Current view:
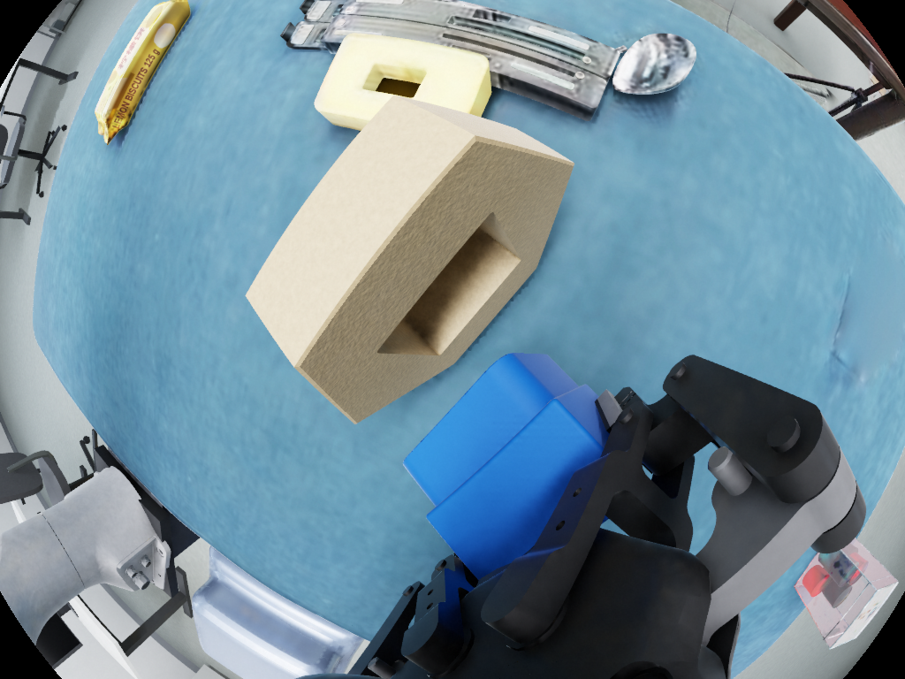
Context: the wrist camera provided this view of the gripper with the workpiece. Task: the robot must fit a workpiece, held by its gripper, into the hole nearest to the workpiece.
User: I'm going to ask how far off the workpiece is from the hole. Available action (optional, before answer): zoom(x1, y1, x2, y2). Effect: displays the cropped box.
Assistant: zoom(160, 130, 620, 590)
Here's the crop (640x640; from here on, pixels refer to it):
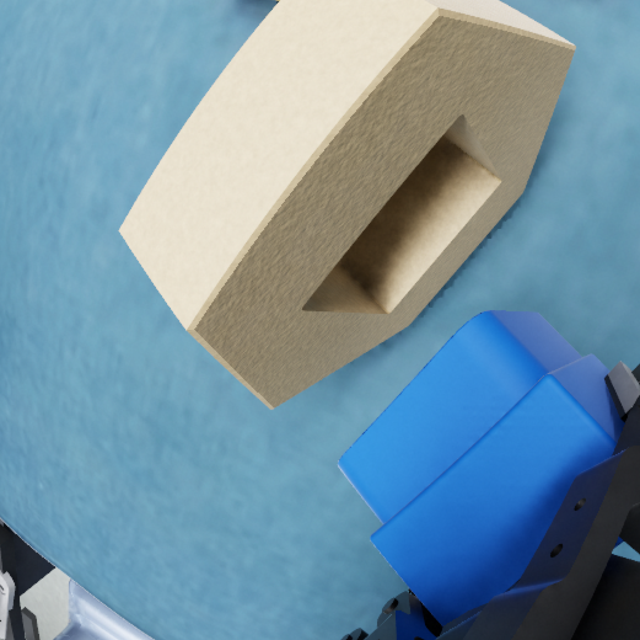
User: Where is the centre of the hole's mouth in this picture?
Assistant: [418, 234]
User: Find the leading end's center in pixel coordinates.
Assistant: [446, 385]
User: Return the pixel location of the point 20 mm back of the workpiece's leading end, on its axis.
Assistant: [493, 437]
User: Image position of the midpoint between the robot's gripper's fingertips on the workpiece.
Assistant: [552, 469]
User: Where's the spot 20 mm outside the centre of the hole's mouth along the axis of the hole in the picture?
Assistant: [465, 276]
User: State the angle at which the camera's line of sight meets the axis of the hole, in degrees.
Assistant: 70
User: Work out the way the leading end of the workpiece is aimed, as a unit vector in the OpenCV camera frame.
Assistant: [-0.62, -0.68, 0.39]
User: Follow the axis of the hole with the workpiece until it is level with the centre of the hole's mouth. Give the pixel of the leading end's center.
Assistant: [355, 295]
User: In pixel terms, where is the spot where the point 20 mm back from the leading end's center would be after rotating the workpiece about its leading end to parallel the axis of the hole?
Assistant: [497, 434]
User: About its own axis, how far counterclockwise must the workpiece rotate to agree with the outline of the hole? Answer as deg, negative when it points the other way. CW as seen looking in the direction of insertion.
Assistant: -7
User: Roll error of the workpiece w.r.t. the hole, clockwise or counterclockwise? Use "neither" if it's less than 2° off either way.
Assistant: Counterclockwise
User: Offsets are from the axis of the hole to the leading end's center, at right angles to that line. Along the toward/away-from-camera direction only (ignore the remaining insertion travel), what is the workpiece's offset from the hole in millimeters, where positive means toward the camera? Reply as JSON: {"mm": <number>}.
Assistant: {"mm": 3}
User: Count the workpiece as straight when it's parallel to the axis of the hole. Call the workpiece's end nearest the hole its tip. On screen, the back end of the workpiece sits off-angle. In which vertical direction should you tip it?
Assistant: Up
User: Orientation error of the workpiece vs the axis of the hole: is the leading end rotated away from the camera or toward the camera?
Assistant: Away
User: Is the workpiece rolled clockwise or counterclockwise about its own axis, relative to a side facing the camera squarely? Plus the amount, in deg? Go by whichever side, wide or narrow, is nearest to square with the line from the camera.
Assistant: 23° counterclockwise
